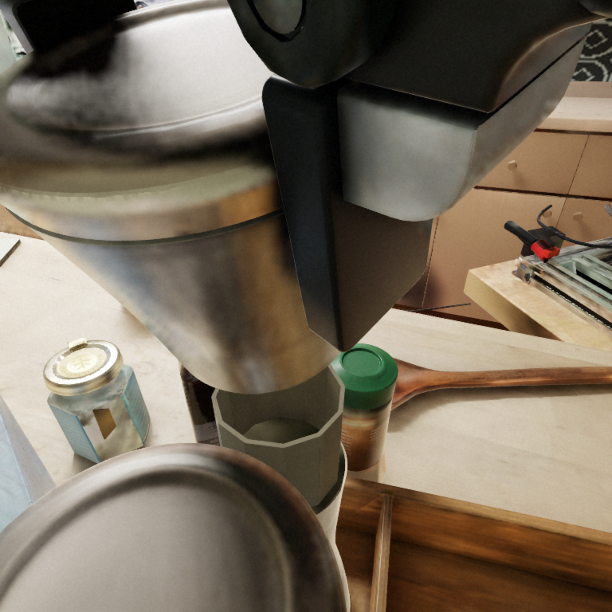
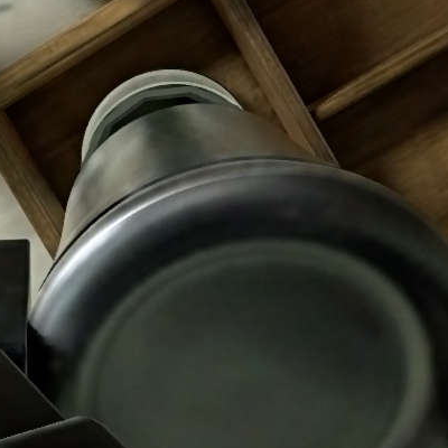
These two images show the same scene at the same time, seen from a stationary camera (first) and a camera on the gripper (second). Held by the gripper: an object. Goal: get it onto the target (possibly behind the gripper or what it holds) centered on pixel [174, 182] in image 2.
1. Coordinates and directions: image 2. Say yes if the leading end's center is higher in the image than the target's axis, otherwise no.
no
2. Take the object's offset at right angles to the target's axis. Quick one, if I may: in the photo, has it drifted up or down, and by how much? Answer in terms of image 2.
Down, 6.2 mm
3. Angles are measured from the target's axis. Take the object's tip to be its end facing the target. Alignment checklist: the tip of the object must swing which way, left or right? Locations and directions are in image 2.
right
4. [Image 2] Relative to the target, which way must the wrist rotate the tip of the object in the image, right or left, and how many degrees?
Right, 7 degrees
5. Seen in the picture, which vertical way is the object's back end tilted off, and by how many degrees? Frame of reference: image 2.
Down, 16°
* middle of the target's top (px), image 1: (279, 391)
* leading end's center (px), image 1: (263, 310)
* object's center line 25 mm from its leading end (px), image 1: (240, 237)
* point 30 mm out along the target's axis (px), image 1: (275, 315)
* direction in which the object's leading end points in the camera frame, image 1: [0.12, 0.63, 0.77]
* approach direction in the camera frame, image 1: [0.00, 0.83, 0.56]
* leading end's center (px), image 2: (191, 226)
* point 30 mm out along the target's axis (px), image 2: (177, 191)
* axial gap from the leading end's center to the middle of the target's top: 36.1 mm
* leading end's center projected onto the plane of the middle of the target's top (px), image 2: (186, 210)
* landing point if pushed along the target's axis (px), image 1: (270, 406)
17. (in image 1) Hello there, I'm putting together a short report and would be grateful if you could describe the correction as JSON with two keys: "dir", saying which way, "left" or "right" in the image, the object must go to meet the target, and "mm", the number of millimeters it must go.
{"dir": "right", "mm": 3.1}
